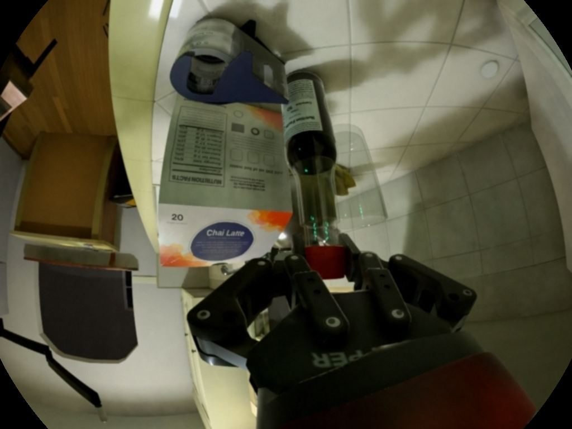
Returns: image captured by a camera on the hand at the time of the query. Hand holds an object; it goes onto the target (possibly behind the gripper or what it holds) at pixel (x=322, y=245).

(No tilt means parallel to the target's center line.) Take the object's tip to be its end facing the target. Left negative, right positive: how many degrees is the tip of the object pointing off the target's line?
4°

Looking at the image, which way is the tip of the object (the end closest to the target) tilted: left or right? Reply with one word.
right

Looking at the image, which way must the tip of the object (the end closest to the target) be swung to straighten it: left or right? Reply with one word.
left
